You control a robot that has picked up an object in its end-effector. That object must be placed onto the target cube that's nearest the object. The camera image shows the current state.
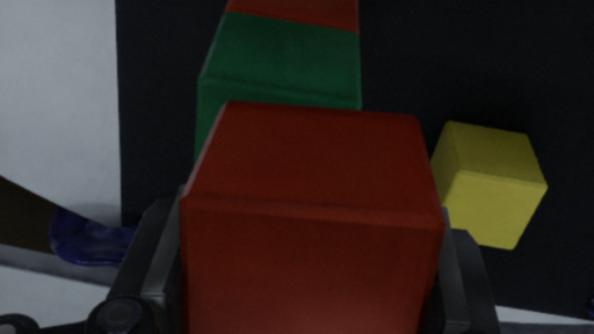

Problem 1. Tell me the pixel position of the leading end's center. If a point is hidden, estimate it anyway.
(313, 189)
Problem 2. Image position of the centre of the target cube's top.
(270, 157)
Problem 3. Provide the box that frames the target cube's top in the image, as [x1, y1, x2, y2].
[192, 79, 360, 223]
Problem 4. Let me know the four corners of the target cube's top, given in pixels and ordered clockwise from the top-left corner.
(198, 79), (360, 105), (332, 223), (192, 202)
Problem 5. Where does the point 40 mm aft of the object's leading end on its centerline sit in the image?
(306, 284)
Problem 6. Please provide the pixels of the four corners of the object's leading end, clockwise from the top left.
(224, 98), (418, 113), (391, 270), (223, 256)
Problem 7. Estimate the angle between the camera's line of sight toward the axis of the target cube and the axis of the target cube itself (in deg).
37.2°
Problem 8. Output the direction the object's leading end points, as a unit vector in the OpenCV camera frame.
[0.06, -0.47, 0.88]
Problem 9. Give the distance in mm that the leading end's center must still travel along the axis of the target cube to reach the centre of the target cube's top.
28.5 mm
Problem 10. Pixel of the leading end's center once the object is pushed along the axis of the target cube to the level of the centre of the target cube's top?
(317, 130)
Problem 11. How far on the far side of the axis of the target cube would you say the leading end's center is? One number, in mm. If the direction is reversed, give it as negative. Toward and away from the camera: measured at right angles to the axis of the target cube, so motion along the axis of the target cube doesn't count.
-12.3
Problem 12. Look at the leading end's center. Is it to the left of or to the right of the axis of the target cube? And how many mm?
right, 13.7 mm
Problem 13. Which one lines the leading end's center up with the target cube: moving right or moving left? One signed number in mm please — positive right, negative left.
-13.7
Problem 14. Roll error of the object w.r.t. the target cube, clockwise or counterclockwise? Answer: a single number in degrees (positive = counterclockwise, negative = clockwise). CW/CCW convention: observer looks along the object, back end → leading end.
5.1
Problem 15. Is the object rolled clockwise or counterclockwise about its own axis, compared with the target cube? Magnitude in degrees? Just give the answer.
counterclockwise, 5.1°
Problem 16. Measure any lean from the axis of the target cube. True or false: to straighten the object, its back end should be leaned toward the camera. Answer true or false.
false
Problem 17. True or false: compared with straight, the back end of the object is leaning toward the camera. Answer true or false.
true
